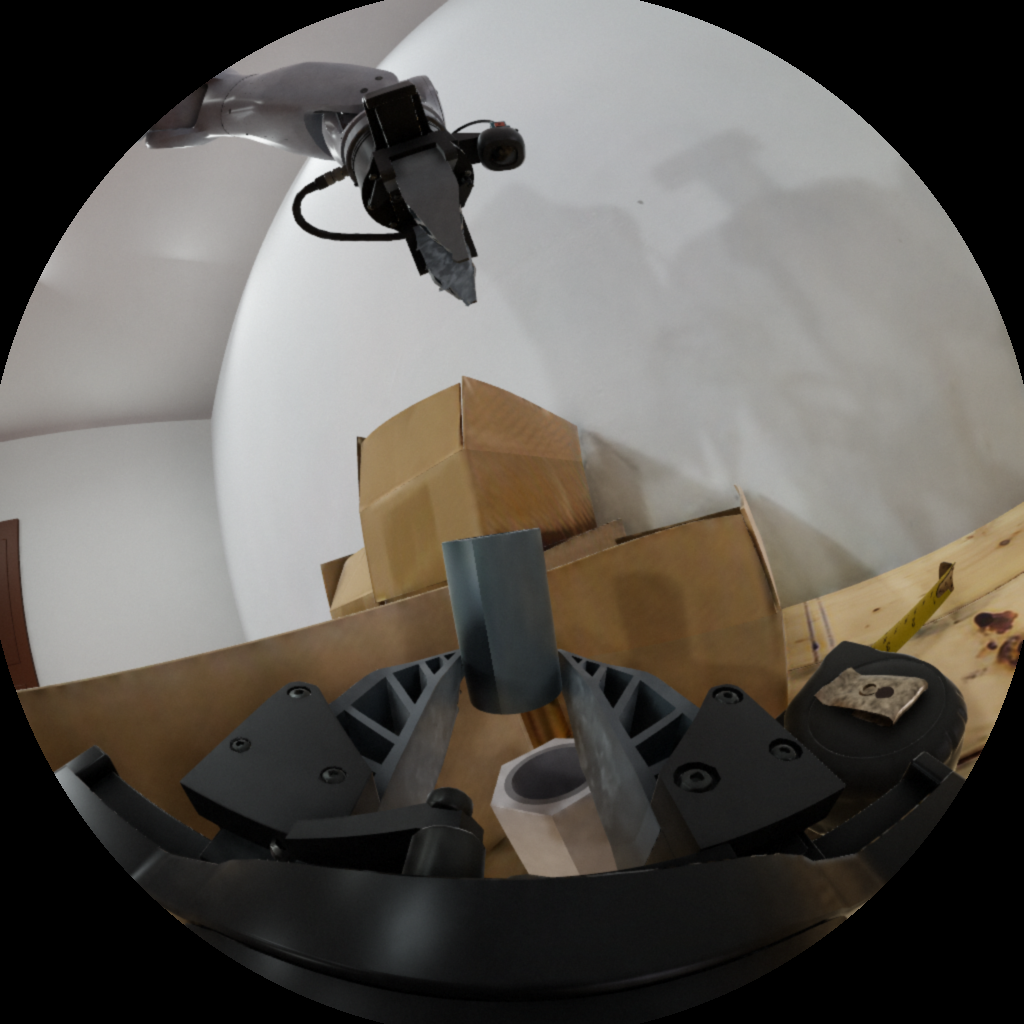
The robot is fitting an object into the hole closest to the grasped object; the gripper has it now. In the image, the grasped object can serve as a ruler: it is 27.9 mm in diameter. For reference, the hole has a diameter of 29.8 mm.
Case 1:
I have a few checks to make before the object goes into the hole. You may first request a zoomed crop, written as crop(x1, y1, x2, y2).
crop(360, 460, 790, 890)
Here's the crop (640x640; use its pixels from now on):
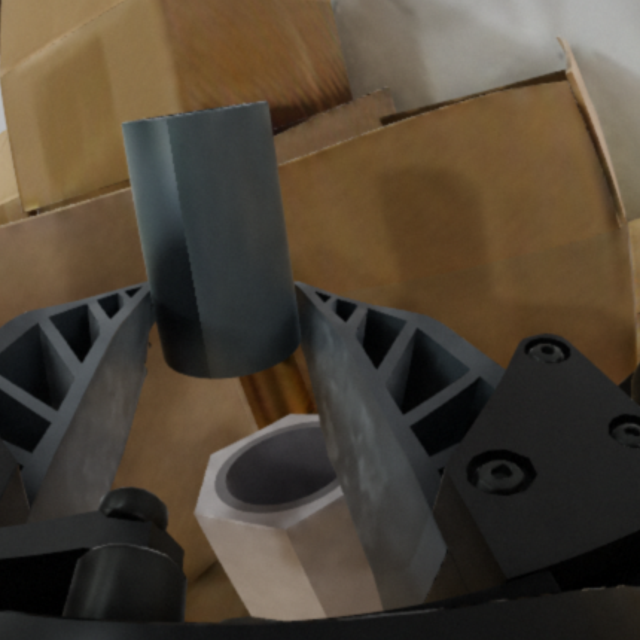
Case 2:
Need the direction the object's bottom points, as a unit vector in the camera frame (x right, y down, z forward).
[0.15, 0.99, -0.04]
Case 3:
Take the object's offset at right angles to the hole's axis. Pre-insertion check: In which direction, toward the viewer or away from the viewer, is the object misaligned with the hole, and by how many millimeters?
Toward the viewer, 4.0 mm
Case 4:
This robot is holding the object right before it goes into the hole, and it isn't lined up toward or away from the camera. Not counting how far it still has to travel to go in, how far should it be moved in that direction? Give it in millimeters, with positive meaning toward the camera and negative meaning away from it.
-4.0 mm
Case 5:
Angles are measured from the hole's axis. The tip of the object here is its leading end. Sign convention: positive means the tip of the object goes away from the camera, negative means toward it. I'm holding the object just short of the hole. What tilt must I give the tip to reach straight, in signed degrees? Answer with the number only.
-6
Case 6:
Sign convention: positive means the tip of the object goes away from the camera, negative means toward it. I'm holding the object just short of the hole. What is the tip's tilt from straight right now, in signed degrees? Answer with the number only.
6
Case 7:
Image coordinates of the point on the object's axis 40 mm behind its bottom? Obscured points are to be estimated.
(201, 154)
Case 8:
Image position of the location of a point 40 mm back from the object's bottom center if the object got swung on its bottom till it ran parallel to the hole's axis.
(165, 162)
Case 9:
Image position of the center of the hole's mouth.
(288, 463)
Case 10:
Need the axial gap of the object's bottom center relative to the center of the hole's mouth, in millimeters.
35.0 mm
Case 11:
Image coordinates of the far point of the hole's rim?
(275, 435)
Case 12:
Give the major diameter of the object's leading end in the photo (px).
139 px
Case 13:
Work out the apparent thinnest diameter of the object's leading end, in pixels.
58 px
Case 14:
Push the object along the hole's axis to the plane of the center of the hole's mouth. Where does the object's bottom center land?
(284, 474)
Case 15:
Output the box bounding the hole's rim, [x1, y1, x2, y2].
[225, 427, 352, 504]
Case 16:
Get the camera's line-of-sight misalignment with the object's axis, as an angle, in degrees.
64°
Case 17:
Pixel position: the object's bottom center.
(232, 345)
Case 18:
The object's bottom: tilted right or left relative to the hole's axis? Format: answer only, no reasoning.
left
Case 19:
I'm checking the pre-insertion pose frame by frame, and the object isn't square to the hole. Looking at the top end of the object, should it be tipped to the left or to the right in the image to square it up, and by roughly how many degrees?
To the left, about 10°
